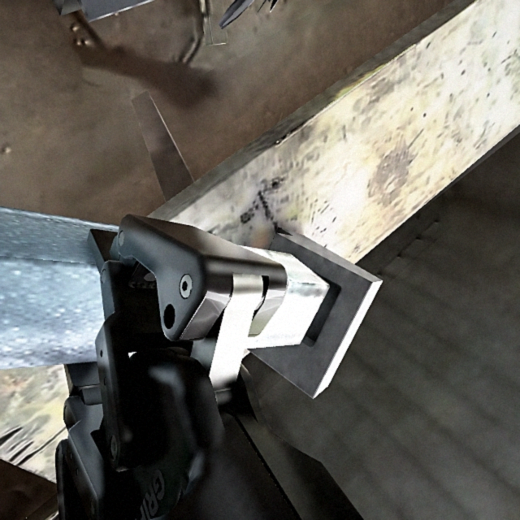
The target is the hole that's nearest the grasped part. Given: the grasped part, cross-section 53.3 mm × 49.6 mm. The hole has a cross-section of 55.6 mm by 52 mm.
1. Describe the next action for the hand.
Tilt the grasped part's back end 9.0° toward the bottom of the picture and 16.3° toward the viewer, pivoting on its leading end. Twist it 3.9° anticlockwise, as seen from its back end. Shift the grasped part 4.4 mm toward the bottom of the picture and 2.0 mm away from the viewer. Then slide it straight in.
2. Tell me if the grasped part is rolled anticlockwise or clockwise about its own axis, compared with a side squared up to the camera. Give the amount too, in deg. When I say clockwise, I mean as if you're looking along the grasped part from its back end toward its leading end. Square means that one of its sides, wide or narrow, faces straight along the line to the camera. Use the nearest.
31.8° clockwise
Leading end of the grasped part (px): (293, 297)
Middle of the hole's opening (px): (299, 302)
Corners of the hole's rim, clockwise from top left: (287, 257), (342, 287), (312, 348), (261, 315)
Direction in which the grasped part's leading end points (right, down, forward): [0.75, 0.10, 0.65]
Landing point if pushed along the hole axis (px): (300, 296)
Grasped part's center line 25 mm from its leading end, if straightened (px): (278, 300)
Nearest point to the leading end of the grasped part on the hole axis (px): (292, 303)
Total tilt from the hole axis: 18.6°
